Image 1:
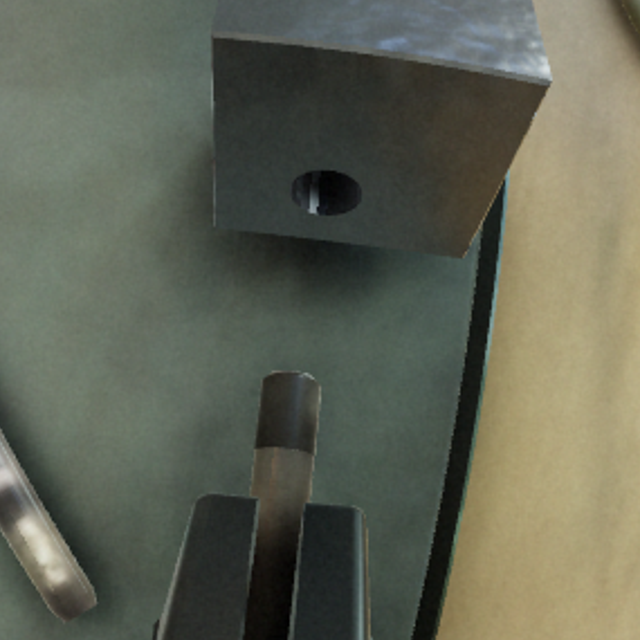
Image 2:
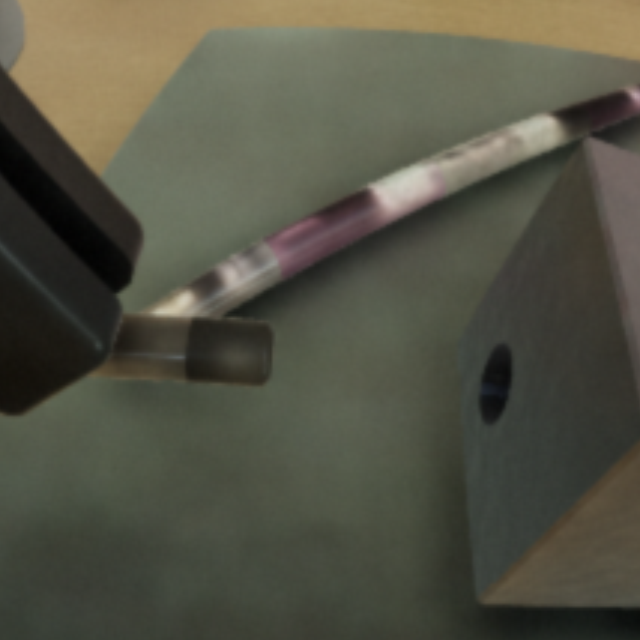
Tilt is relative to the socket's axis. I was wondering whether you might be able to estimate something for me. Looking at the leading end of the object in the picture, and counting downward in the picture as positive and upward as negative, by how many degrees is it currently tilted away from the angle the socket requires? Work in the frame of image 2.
-5°
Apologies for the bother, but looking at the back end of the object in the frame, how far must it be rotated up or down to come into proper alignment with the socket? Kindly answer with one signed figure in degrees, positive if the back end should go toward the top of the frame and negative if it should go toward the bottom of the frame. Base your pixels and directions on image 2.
+5°
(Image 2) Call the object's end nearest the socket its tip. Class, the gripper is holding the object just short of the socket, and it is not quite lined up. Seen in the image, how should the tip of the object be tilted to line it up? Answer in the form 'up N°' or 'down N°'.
down 5°
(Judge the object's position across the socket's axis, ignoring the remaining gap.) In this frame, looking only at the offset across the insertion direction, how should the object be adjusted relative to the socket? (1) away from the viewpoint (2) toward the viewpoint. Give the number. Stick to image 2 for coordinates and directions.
2
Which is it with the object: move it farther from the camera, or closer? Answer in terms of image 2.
Move it closer to the camera, 5 mm.
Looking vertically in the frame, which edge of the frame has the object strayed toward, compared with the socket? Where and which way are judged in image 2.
The bottom edge
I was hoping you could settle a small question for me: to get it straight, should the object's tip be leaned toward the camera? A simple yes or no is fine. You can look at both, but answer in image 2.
No
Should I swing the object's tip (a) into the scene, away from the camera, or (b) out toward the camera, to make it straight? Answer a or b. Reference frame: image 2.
a
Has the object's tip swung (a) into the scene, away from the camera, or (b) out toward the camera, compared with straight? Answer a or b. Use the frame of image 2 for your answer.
b
